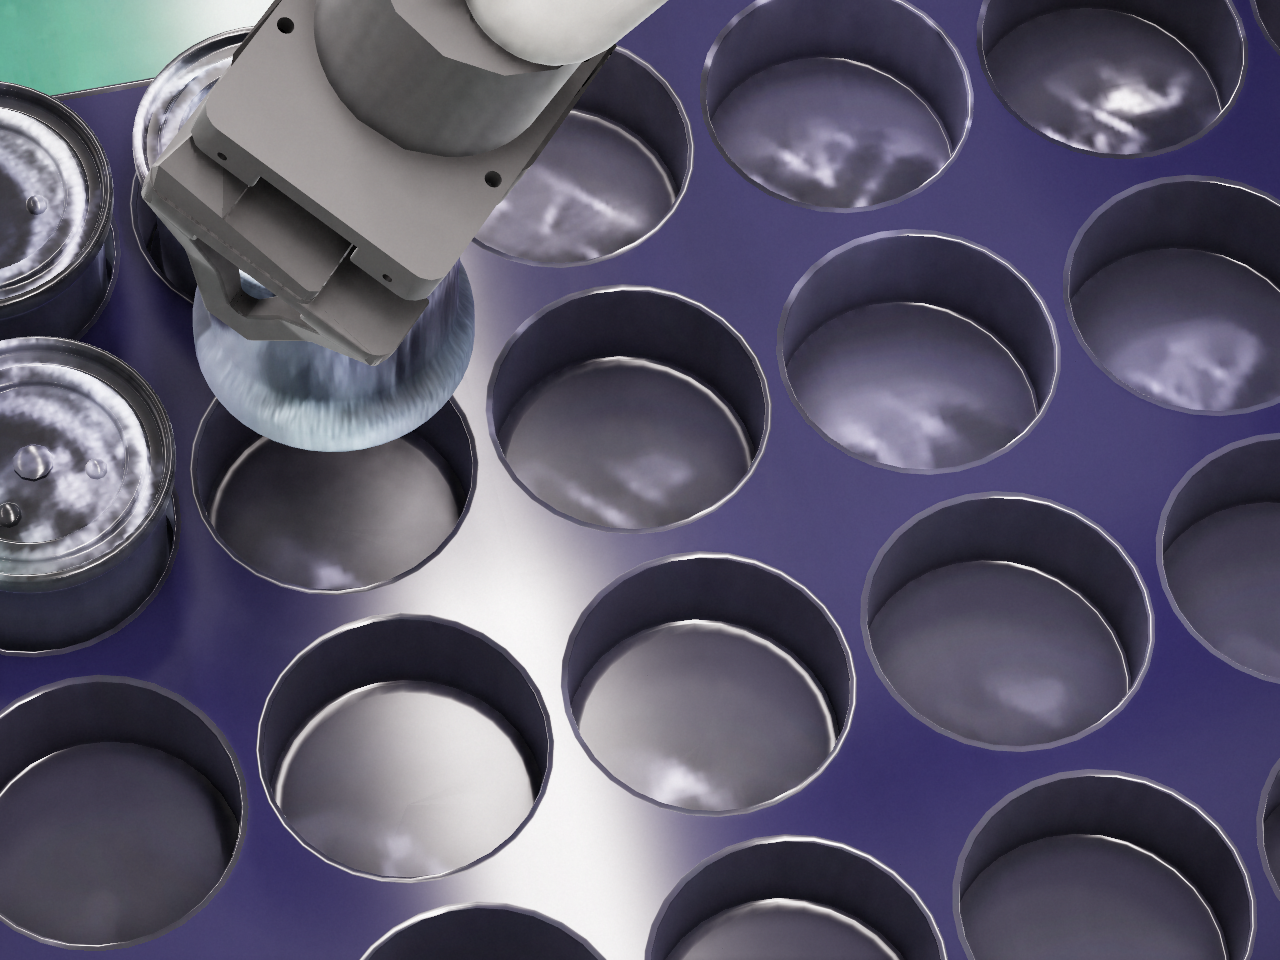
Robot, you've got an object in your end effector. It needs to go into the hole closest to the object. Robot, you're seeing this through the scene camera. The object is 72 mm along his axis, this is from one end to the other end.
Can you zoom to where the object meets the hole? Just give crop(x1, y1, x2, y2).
crop(10, 140, 640, 770)
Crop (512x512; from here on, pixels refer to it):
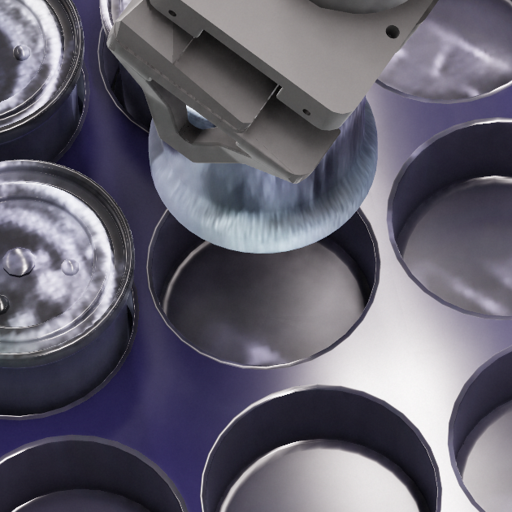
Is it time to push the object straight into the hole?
No. Shift the object 1.4 mm left and 9.1 mm toward the camera. Then push it straight in.
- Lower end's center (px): [263, 157]
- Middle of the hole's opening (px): [264, 265]
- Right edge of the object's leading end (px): [377, 152]
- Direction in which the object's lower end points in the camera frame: [-0.03, 0.50, 0.86]
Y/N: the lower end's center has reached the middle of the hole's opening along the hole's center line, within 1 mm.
No
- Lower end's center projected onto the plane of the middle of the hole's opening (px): [267, 240]
